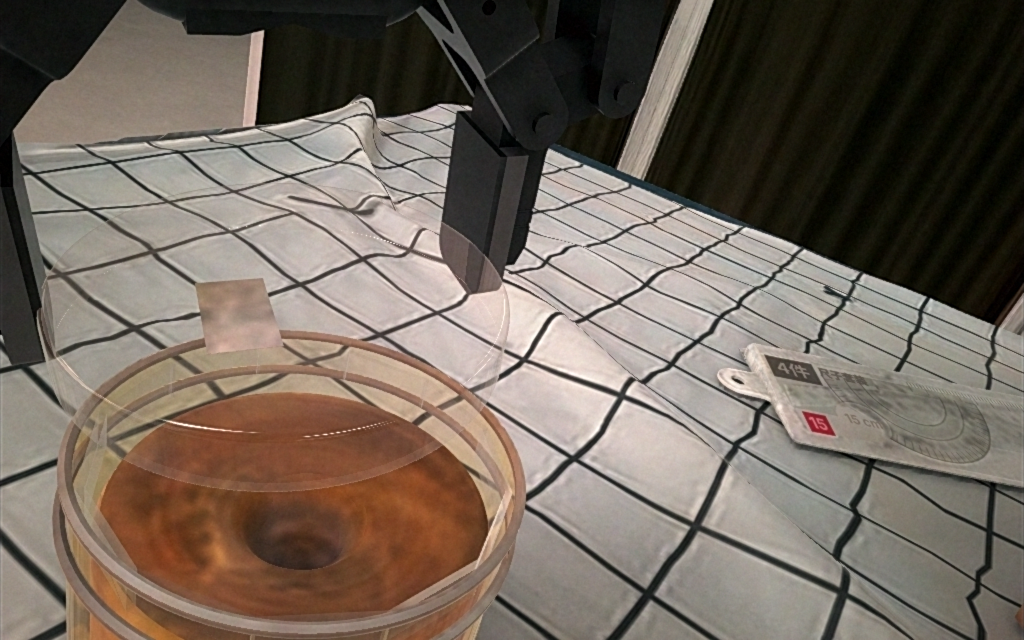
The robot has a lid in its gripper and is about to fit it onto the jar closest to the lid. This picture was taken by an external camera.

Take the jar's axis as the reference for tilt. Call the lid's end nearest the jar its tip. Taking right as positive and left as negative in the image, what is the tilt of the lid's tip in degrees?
6°
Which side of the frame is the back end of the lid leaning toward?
Left
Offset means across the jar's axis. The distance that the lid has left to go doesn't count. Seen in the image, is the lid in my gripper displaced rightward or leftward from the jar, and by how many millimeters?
Leftward, 7.4 mm
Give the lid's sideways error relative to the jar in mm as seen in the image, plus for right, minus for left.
-7.4 mm
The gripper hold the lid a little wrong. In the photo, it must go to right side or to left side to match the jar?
Right side
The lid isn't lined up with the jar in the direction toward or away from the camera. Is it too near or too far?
Too far
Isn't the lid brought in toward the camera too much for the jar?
No
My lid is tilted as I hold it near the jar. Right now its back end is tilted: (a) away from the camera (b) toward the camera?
b
